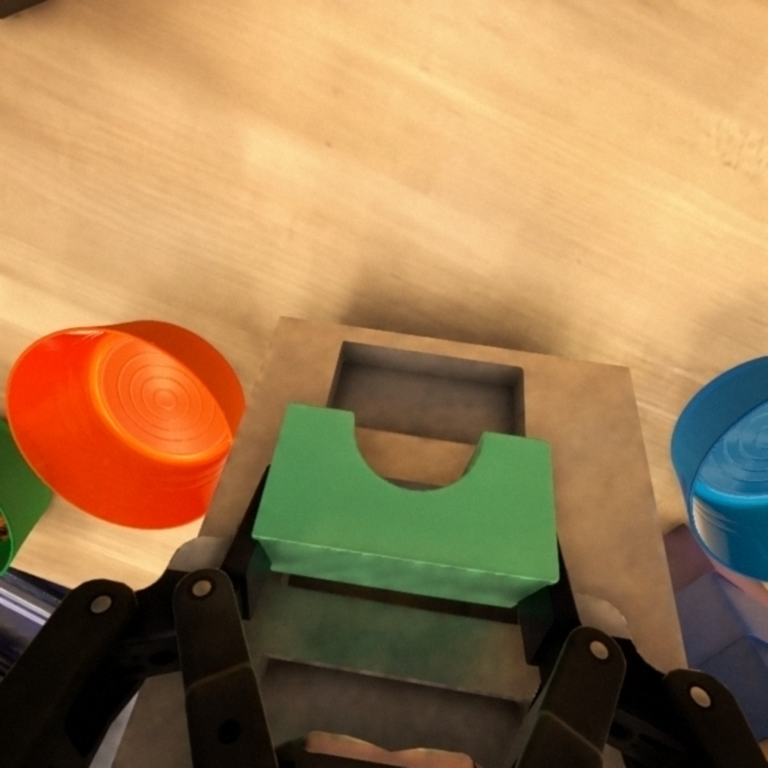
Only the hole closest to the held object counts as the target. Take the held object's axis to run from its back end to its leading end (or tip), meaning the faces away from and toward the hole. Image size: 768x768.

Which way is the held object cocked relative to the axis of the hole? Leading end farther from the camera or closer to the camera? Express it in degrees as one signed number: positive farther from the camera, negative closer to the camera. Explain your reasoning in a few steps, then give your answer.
If it were straight, the held object would be seen about 19° from end-on
It's seen about 17° from end-on
Its back end leans 19 - 17 = 2° closer to the camera, so its leading end points farther from the camera
Answer: 2
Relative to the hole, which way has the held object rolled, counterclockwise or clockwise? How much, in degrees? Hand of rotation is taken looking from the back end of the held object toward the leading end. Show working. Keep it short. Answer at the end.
Across its leading end, its midline runs from x=285, y=510 to x=513, y=545
Matched to the hole, that would run from x=286, y=509 to x=513, y=546
So it's rolled about 1° counterclockwise
Answer: Counterclockwise, 1°
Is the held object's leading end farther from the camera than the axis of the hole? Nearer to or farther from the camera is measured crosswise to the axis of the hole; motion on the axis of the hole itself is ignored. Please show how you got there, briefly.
Leading end at x=398, y=527, hole at x=411, y=539
Gap along the axis ≈ 1.8 mm
Pushed straight in, it lands at x=398, y=529
Its miss has a component of 5.4 px farther from the camera
Scale that way ≈ 3.02 px/mm
Offset = 5.4 / 3.02 = 1.8 mm
Answer: Yes
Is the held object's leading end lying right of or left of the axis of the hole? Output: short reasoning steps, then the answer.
Leading end at x=398, y=527, hole at x=411, y=539
Gap along the axis ≈ 1.8 mm
Pushed straight in, it lands at x=398, y=529
Its miss has a component of 15.6 px left
Scale that way ≈ 3.09 px/mm
Offset = 15.6 / 3.09 = 5.0 mm
Answer: Left
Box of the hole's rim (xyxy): [279, 465, 531, 628]
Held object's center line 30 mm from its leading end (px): x=407, y=494
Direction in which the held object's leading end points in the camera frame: [-0.06, 0.55, 0.83]
